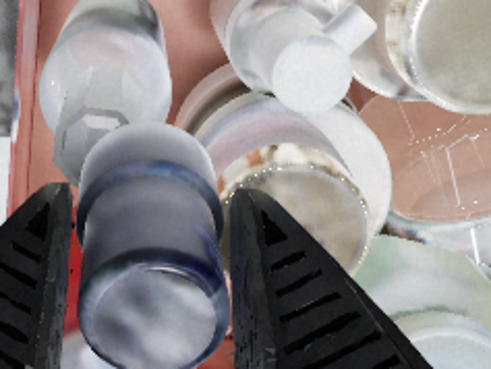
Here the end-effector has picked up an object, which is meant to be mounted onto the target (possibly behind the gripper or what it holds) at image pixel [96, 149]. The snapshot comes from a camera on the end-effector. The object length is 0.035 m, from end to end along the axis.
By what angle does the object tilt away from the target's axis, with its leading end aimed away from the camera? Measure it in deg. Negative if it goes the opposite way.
-5
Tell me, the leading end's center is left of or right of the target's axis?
Right
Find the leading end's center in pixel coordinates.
[147, 183]
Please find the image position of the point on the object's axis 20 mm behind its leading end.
[150, 252]
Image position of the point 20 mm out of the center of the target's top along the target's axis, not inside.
[90, 194]
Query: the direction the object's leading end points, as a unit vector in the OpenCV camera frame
[0.05, -0.42, 0.91]
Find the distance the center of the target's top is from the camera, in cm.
13.5 cm
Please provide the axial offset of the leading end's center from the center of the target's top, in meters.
0.0153
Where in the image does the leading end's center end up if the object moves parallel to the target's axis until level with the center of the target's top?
[146, 150]
